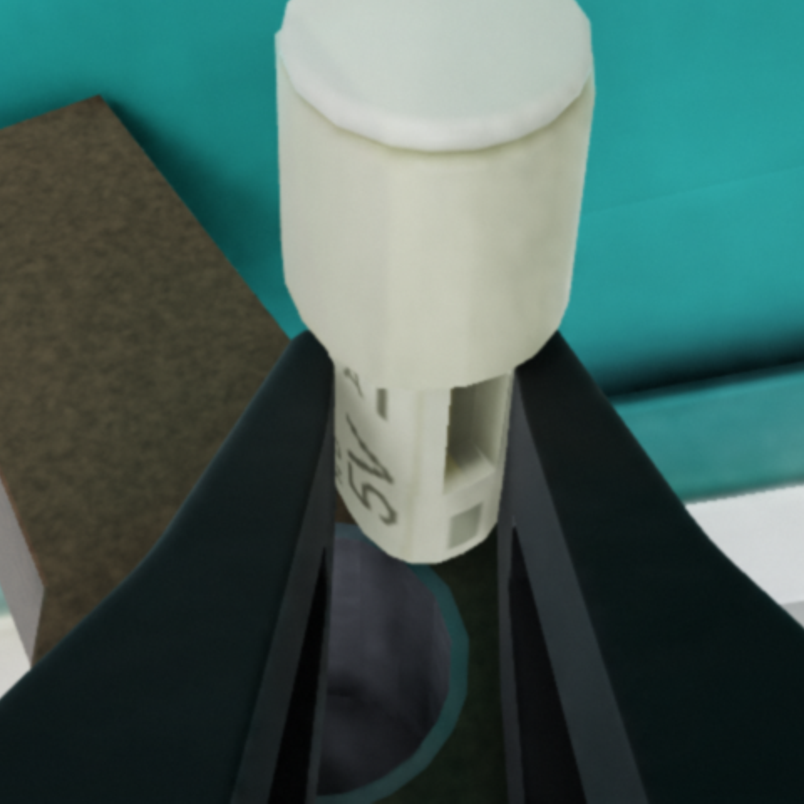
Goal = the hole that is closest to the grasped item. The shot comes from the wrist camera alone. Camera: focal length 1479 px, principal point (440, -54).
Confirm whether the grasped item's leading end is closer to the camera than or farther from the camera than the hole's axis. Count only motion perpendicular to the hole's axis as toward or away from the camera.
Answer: Farther

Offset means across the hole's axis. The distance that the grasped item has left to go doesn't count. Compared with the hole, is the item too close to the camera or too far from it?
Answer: Too far

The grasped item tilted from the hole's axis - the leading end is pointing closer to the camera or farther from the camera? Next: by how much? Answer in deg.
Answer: 0°

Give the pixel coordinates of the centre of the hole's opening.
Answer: (314, 658)

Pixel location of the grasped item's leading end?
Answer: (414, 484)

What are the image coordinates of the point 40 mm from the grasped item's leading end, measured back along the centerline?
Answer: (434, 80)

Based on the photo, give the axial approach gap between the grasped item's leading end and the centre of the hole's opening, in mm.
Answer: 21.7 mm

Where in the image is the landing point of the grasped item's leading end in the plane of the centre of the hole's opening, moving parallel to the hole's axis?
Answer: (408, 642)
